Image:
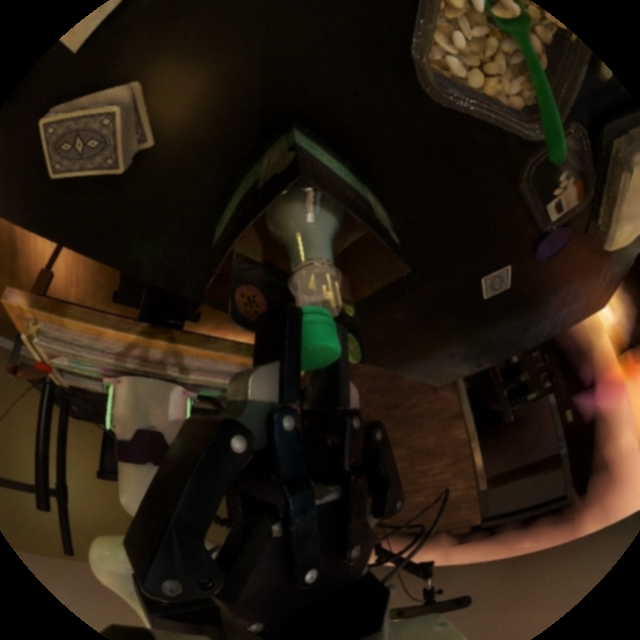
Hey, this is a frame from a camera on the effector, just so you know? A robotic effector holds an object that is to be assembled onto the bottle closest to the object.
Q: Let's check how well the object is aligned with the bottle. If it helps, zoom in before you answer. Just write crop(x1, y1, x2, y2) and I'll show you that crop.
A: crop(250, 260, 400, 410)
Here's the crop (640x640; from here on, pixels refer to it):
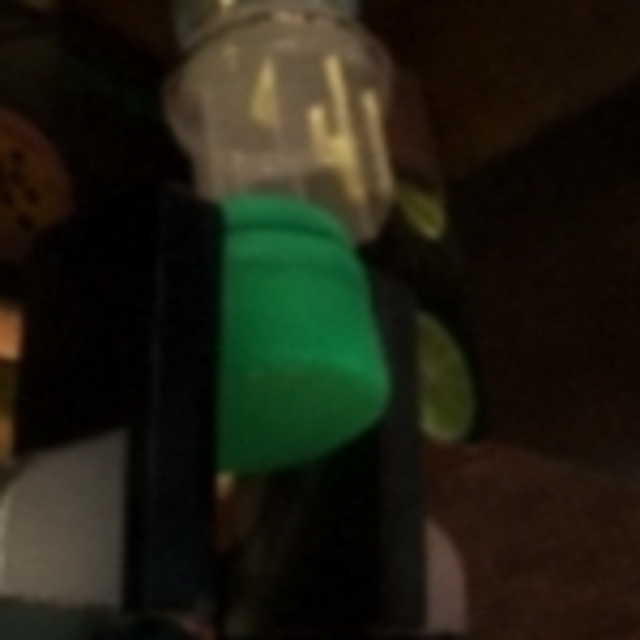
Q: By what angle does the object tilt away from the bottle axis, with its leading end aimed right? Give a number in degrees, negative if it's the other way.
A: -3.9
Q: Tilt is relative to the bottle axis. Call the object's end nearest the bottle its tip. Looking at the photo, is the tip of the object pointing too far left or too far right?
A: It's pointing too far left.
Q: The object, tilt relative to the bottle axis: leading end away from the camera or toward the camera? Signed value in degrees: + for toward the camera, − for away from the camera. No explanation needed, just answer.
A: -3.0
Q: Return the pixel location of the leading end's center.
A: (232,268)
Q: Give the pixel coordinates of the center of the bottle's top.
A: (298,216)
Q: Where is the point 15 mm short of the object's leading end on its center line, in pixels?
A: (258,397)
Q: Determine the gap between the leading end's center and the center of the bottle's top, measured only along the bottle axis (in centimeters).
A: 0.5 cm
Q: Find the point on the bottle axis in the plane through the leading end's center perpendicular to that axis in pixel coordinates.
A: (304,259)
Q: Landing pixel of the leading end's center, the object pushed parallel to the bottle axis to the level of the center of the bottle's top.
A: (227,225)
